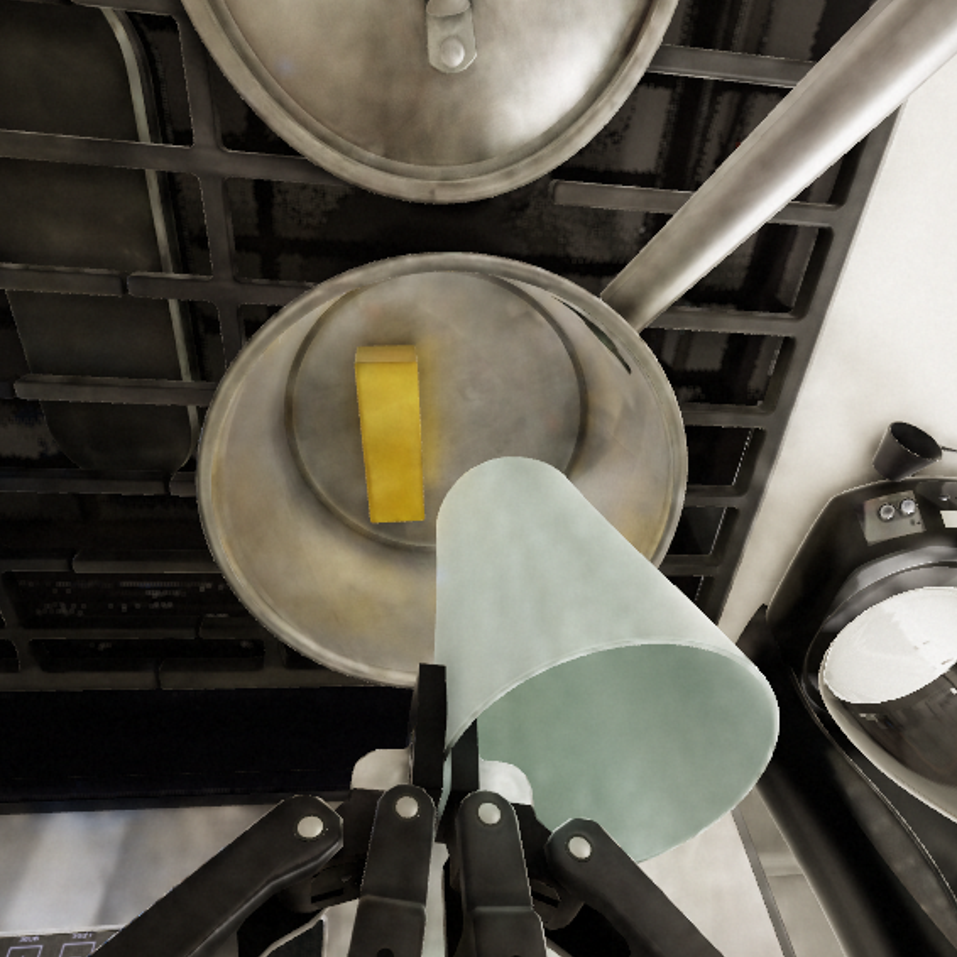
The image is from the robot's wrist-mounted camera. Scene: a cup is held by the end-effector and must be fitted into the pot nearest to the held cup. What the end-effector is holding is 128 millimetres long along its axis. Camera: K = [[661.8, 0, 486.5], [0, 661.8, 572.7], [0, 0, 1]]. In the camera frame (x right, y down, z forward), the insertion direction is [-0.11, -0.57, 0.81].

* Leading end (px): [507, 519]
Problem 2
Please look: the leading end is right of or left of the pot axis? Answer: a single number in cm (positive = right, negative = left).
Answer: 2.16
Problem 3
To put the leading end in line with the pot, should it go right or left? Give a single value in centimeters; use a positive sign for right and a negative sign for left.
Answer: -2.16
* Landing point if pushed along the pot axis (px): [506, 516]
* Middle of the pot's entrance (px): [451, 516]
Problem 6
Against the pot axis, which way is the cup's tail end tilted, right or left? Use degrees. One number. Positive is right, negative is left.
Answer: 4
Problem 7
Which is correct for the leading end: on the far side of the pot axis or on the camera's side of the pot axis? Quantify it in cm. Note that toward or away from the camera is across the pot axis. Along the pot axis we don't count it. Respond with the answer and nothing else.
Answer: 0.48 cm to the far side
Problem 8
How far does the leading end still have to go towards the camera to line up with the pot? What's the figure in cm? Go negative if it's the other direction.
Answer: 0.48
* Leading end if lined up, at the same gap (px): [452, 519]
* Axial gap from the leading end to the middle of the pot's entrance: 0.27 cm
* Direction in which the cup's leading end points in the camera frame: [-0.17, -0.56, 0.81]
